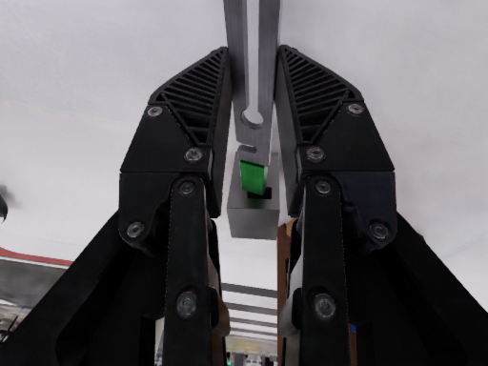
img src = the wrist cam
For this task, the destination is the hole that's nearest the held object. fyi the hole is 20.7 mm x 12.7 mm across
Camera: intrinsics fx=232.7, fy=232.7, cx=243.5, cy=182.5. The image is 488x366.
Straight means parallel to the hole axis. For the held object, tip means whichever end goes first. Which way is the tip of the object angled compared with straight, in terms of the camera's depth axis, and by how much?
Away from the camera, 7°

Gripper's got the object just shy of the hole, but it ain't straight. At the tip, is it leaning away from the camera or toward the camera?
Away

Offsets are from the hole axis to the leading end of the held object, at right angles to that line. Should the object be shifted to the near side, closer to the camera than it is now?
Yes

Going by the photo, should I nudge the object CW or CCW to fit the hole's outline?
Nudge it 16° CCW.

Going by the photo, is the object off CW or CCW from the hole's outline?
It's off 16° CW.

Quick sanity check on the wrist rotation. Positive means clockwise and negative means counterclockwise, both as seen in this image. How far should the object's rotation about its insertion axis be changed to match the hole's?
-16°

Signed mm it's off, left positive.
4.0 mm

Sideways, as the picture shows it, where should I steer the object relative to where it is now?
Further right

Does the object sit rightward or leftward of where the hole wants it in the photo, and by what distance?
Leftward, 4.0 mm

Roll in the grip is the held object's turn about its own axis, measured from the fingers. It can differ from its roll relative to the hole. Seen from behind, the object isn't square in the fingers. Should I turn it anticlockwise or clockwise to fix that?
anticlockwise

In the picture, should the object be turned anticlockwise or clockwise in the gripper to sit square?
anticlockwise
